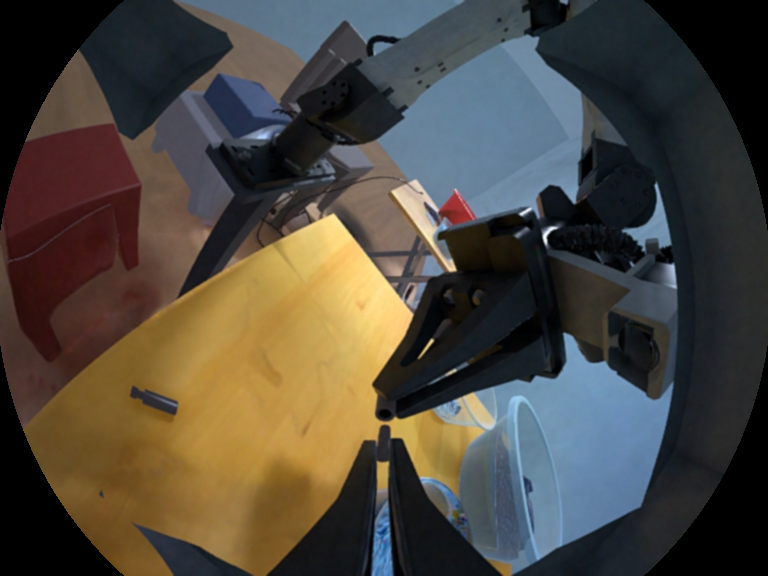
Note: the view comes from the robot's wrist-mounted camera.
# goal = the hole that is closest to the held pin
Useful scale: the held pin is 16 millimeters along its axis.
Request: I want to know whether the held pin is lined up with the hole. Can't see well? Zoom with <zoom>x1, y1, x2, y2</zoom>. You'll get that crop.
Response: <zoom>330, 400, 430, 500</zoom>
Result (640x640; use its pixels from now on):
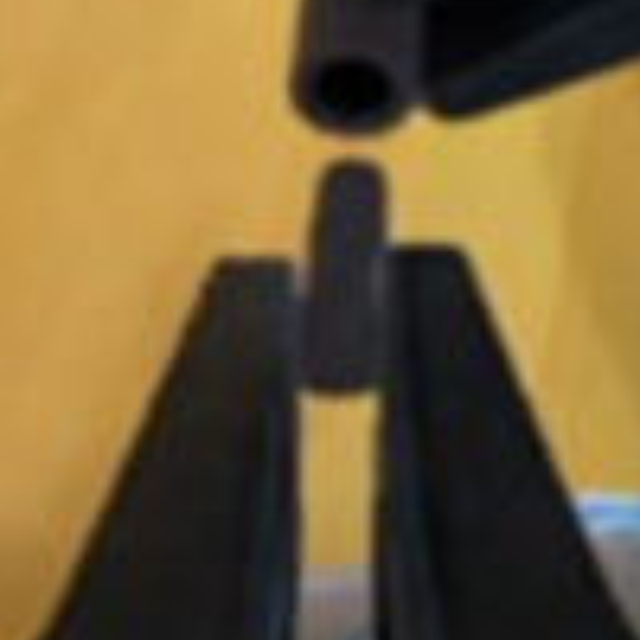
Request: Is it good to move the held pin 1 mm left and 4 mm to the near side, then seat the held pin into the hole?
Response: Yes. It's already straight, so go ahead.
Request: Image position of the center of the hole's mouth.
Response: x=351, y=93
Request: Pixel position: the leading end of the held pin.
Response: x=353, y=180
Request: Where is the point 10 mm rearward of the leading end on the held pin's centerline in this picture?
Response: x=342, y=293
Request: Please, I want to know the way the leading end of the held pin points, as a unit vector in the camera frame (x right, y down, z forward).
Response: [0.07, -0.26, 0.96]
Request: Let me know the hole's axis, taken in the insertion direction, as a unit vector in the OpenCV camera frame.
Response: [0.06, -0.25, 0.97]
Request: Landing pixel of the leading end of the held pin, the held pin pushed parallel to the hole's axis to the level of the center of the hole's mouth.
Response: x=356, y=141
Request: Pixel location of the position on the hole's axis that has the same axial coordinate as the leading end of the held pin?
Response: x=348, y=133
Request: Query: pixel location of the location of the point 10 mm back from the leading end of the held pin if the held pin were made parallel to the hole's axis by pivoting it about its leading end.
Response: x=344, y=292
